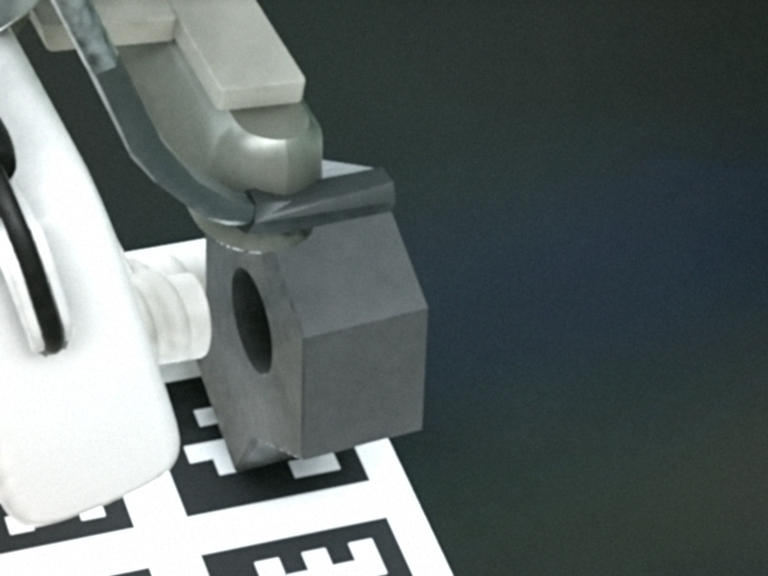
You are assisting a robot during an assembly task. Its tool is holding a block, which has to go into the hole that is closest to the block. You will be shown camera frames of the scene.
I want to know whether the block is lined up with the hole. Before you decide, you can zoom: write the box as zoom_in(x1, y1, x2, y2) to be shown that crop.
zoom_in(80, 200, 350, 470)
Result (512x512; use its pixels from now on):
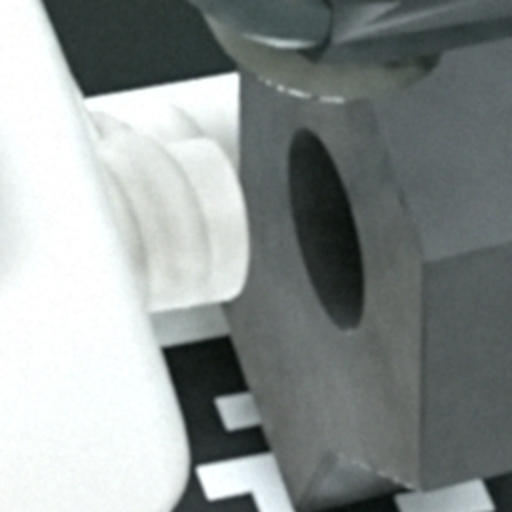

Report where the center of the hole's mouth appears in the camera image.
(325, 230)

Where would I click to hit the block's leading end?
(219, 218)

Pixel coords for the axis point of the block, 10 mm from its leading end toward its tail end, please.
(143, 230)

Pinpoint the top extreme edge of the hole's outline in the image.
(300, 127)

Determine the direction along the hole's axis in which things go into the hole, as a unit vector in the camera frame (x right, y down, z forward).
[0.92, -0.22, 0.33]

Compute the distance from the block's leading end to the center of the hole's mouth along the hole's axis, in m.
0.0129 m

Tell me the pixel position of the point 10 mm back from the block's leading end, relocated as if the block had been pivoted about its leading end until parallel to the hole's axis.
(142, 236)

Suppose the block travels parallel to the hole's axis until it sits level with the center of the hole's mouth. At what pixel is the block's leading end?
(317, 194)

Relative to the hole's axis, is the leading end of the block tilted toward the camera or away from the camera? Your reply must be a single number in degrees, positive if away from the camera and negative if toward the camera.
4

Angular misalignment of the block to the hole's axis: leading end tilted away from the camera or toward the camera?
Away
